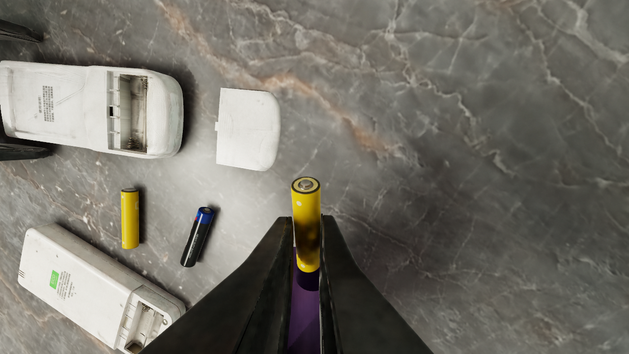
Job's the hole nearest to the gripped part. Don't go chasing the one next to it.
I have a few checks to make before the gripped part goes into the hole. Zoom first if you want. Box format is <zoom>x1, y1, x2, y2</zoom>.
<zoom>250, 190, 390, 330</zoom>
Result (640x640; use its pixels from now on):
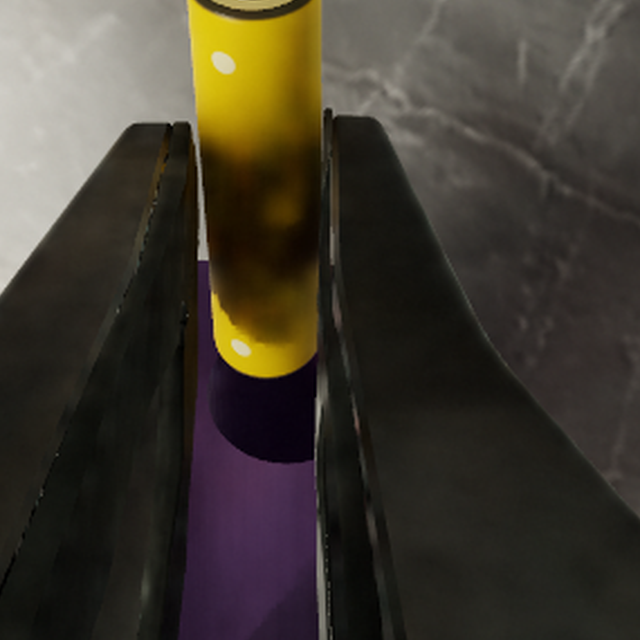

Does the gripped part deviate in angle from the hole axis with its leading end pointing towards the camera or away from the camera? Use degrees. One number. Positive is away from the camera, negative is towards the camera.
-2

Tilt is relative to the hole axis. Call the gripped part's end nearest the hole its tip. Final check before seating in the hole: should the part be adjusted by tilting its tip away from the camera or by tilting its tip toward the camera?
It should be adjusted by tilting its tip 2° away from the camera.

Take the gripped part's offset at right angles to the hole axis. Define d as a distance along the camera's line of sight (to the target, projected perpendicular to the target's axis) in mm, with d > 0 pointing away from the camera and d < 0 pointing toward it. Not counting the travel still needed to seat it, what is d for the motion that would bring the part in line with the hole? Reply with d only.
-3.6

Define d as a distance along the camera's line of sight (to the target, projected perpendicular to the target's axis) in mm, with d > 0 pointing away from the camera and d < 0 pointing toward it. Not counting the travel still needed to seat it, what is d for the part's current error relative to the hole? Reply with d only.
3.6

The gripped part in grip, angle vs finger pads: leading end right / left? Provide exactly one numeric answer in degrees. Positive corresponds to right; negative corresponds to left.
0

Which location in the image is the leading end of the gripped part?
(268, 339)

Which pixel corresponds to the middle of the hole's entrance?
(287, 388)

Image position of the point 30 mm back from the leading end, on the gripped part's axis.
(259, 102)

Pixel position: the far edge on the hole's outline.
(285, 320)

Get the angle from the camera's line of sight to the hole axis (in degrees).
34°

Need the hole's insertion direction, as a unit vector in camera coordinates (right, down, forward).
[0.01, 0.81, 0.59]

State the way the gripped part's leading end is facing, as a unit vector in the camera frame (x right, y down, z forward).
[0.01, 0.82, 0.57]

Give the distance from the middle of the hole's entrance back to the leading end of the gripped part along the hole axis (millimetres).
2.4 mm

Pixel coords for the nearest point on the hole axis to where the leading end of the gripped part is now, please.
(287, 372)

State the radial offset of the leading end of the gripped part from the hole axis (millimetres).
4.0 mm
